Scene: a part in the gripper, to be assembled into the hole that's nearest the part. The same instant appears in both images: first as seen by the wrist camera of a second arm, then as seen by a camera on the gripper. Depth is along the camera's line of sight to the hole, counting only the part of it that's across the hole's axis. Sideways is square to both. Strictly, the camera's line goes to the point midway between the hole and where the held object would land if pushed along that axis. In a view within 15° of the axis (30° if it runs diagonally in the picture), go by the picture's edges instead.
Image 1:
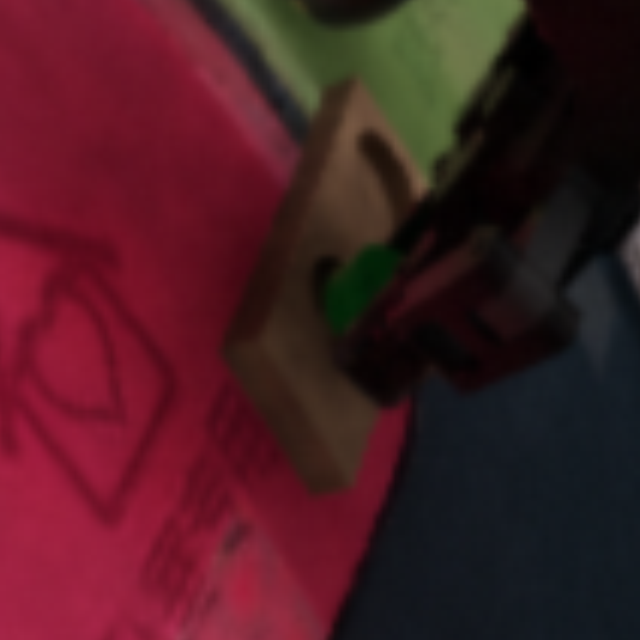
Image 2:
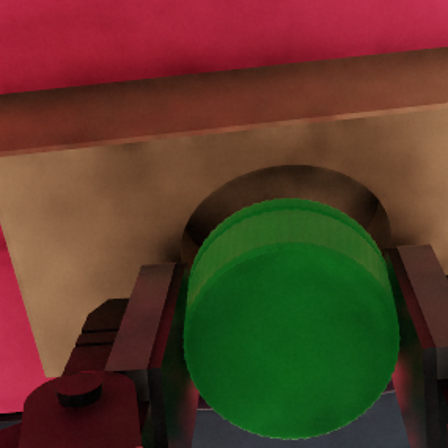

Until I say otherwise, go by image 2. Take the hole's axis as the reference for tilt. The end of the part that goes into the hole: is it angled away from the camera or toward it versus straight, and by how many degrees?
Away from the camera, 20.0°
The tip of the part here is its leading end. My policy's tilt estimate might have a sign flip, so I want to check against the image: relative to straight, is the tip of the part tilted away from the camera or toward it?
The tip is tilted away from the camera.
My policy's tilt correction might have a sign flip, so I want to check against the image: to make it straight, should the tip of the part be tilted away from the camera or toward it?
The tip should be tilted toward the camera.
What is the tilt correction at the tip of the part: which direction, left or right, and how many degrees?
Left, 2.1°
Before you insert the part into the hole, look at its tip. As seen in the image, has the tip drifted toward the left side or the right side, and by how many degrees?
The right side, 2.1 degrees
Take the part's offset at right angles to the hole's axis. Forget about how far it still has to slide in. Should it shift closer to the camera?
Yes
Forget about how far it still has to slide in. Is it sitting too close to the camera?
No
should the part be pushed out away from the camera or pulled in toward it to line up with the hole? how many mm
pulled in toward the camera, 3.7 mm
